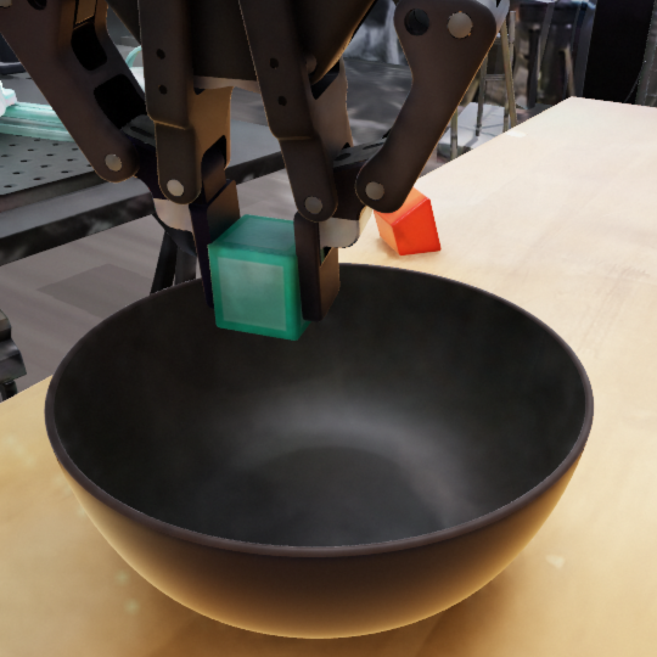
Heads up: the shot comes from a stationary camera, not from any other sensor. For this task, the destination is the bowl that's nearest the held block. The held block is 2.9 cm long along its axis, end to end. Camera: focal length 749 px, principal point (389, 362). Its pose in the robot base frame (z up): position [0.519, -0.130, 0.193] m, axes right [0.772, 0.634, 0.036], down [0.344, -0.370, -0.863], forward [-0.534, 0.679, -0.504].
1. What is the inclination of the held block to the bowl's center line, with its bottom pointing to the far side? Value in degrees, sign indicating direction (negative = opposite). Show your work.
Bottom at (272, 315)
20 mm back along its center line: (269, 260)
If it were straight, that would be at (269, 259)
The difference has a component of 0.9 px to the near side
At about 1.21 px/mm, that's 0.9 / 1.21 = 0.7 mm
Its back end leans asin(0.7 / 20) = 2° that way, so its bottom points to the far side
Answer: 2

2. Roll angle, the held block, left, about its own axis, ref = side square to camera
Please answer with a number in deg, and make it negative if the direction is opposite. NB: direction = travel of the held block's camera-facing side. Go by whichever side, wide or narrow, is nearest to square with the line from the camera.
25

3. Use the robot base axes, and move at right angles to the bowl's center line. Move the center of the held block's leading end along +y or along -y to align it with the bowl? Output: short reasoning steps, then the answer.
Move right ≈ 17.5 mm, along [0.69, 0.72, 0.00]
Move to the far side ≈ -15.1 mm, along [-0.72, 0.69, 0.00]
y: 17.5 × 0.72 + -15.1 × 0.69 = 2.2 mm
Answer: +y

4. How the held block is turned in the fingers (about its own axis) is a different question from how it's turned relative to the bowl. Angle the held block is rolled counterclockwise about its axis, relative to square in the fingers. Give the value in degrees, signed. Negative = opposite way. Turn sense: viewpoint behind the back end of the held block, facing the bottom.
-2

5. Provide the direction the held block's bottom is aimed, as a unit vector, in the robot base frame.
[-0.02, 0.03, -1.00]

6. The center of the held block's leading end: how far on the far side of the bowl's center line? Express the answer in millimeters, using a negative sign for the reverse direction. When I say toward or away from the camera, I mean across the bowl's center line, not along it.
15.1

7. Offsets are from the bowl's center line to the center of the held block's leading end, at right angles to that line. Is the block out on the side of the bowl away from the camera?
Yes

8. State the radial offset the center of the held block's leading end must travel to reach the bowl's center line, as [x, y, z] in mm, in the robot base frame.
[23.0, 2.2, 0.0]

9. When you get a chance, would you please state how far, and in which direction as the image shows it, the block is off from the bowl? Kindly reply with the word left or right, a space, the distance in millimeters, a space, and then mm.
left 17.5 mm

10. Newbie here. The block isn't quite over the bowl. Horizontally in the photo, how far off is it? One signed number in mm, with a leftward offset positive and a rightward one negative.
+17.5 mm

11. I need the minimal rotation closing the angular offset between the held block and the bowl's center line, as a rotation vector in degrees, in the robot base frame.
[-2, -1, 0]

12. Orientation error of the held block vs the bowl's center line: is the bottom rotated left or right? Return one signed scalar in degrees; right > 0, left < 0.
1

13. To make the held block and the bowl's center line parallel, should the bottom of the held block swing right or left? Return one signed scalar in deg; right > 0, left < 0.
-1

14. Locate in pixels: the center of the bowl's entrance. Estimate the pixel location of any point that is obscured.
(327, 363)

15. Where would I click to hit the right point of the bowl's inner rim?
(572, 357)

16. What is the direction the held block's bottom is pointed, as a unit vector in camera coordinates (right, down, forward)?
[-0.03, 0.84, 0.54]

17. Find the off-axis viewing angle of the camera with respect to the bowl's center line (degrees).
60

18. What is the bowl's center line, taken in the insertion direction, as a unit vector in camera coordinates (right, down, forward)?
[-0.04, 0.86, 0.50]

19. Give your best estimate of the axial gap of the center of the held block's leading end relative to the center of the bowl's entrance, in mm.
10.3
